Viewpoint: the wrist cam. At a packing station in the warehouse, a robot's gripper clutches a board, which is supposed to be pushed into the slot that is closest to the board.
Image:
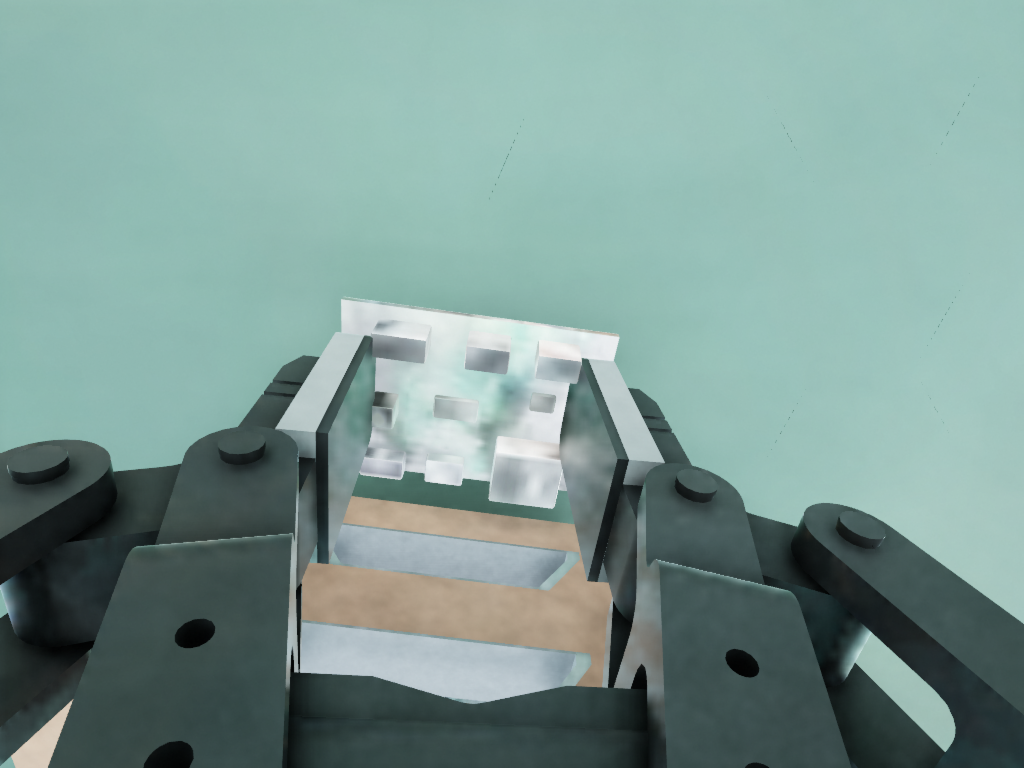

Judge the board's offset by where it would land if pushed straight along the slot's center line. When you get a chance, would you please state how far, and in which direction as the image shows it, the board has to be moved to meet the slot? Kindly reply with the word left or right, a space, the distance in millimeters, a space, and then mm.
left 2.2 mm
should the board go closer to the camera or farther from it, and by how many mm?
closer to the camera, 3.6 mm
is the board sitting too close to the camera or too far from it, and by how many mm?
too far from the camera, 3.6 mm
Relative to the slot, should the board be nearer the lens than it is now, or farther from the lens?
Nearer
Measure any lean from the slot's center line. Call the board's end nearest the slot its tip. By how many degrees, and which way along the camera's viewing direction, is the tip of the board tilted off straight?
3.1° away from the camera
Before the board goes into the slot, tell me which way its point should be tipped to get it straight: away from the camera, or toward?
Toward
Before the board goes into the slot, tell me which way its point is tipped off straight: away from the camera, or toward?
Away
